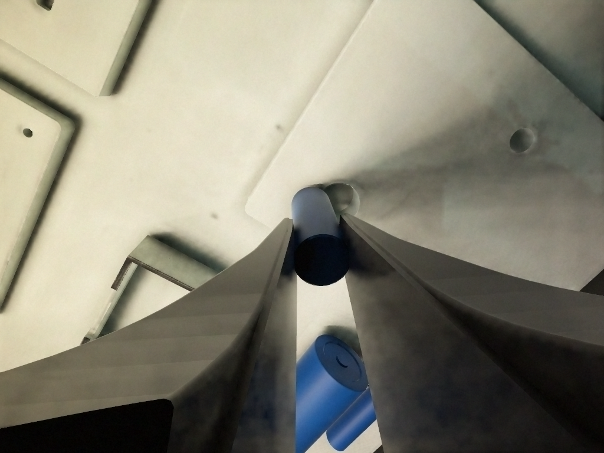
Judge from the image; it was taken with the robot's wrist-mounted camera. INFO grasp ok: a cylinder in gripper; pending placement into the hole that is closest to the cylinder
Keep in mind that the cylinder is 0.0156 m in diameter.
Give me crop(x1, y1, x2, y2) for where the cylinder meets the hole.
crop(240, 120, 390, 270)
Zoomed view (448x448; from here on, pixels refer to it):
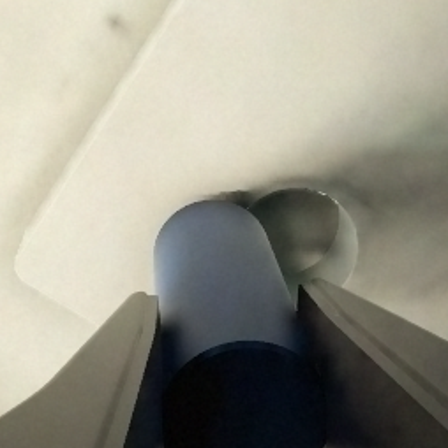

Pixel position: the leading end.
(211, 255)

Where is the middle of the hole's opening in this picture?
(293, 250)

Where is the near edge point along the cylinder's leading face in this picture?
(194, 201)

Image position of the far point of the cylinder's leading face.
(227, 306)

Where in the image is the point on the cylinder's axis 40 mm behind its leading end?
(237, 380)

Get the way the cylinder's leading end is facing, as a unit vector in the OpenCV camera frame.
[-0.04, -0.36, 0.93]

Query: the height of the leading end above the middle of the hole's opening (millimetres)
1.0 mm

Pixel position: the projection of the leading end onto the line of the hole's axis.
(294, 253)

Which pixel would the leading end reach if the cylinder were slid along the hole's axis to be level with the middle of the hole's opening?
(211, 252)

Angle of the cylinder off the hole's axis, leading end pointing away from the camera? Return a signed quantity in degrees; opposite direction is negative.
1

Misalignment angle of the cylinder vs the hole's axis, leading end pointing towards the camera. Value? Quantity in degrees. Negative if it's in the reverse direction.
-1
